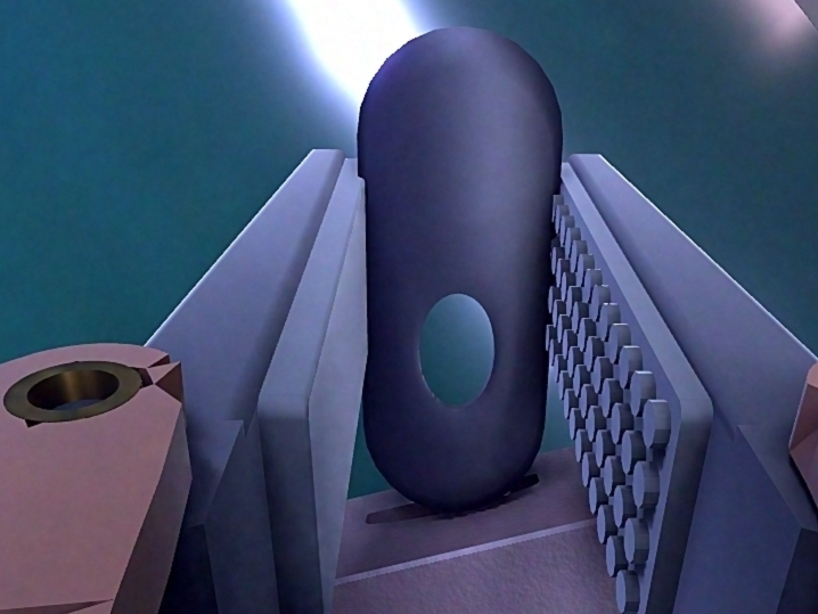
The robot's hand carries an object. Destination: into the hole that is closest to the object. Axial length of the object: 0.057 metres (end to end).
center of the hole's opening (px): [451, 502]
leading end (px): [452, 505]
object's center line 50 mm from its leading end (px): [459, 96]
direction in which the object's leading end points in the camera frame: [-0.02, 0.95, 0.32]
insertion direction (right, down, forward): [0.24, 0.95, 0.19]
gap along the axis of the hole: 1 mm
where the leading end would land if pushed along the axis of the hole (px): [454, 512]
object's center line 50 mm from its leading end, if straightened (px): [353, 116]

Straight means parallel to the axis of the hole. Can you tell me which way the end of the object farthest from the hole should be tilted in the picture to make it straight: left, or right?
Left

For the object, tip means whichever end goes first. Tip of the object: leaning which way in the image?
Left

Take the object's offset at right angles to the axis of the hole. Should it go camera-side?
No.

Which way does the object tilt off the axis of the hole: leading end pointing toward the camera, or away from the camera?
away

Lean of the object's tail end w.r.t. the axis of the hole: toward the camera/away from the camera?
toward
